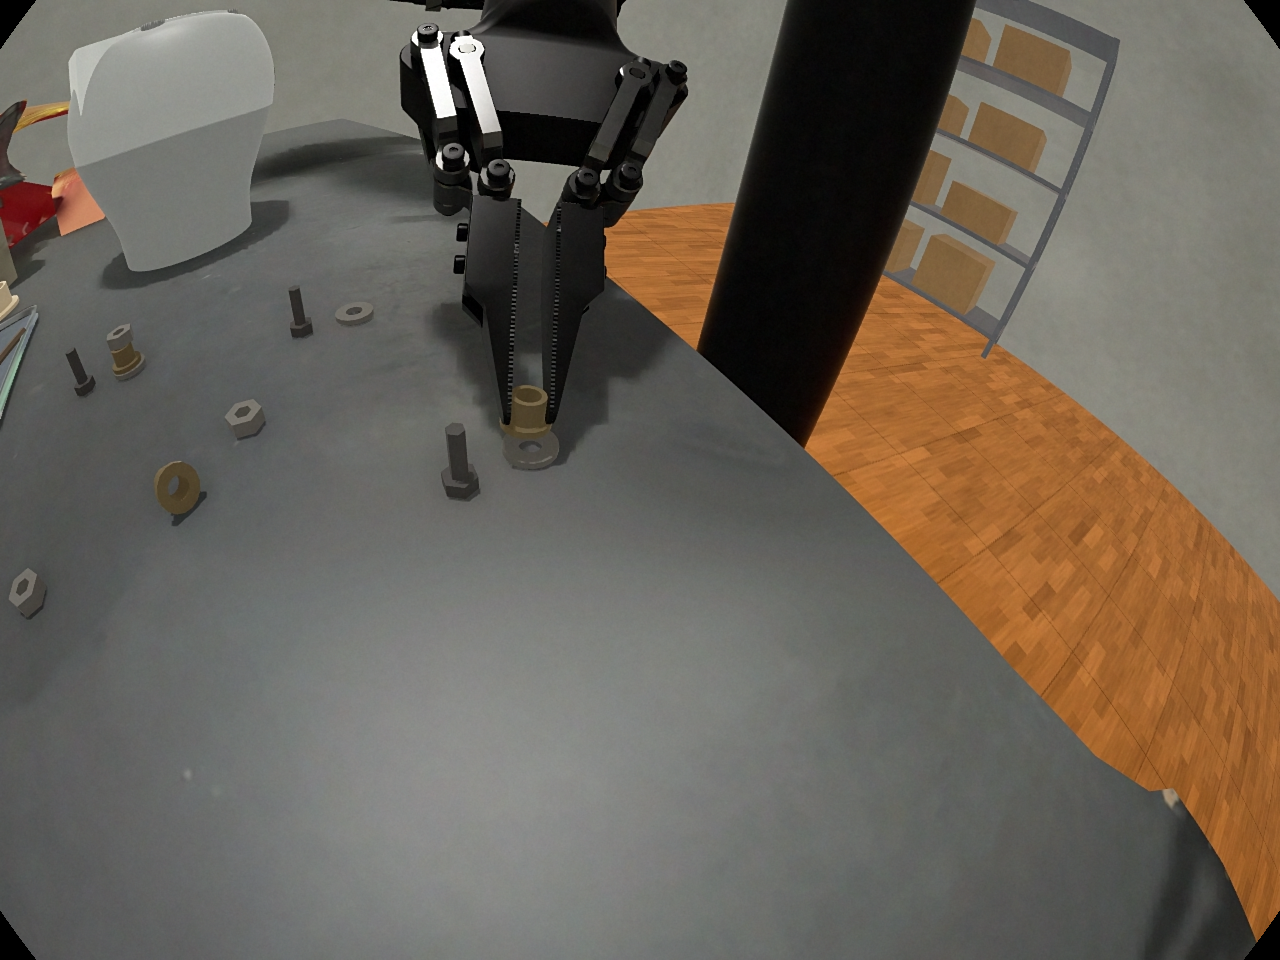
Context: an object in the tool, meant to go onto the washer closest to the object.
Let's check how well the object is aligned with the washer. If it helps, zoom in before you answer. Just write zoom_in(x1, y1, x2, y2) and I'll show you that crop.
zoom_in(450, 350, 590, 490)
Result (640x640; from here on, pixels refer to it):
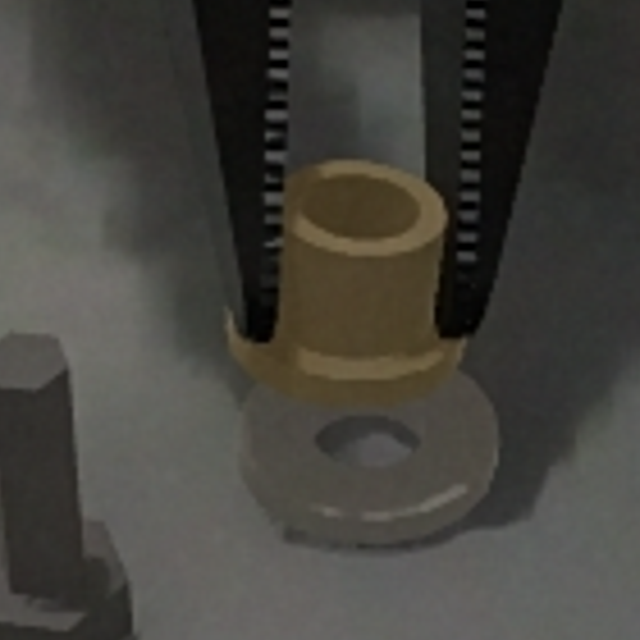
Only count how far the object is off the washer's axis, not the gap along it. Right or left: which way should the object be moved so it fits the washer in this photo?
right
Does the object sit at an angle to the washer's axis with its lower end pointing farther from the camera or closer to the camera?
Closer
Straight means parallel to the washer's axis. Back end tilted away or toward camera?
away
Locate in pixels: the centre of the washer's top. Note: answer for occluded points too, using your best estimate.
x=368, y=427
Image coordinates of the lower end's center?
x=345, y=337
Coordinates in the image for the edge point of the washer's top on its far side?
x=370, y=342
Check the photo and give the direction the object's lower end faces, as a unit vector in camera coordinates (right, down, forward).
[-0.22, 0.75, 0.62]
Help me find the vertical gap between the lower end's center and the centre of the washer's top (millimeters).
7.0
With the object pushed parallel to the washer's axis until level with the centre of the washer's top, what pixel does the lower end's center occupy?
x=342, y=426
